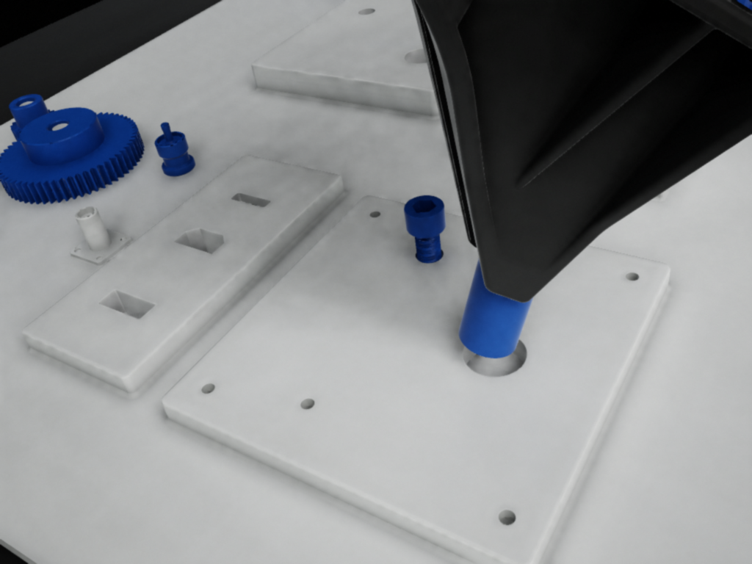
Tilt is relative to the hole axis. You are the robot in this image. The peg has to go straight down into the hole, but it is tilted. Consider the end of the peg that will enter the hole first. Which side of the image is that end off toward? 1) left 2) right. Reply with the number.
1
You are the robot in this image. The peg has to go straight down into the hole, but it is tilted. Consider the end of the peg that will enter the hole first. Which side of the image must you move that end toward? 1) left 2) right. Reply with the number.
2
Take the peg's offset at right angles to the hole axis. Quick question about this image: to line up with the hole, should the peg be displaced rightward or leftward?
It should be displaced rightward.
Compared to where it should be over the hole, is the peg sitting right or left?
left
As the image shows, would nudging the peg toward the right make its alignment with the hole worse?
No
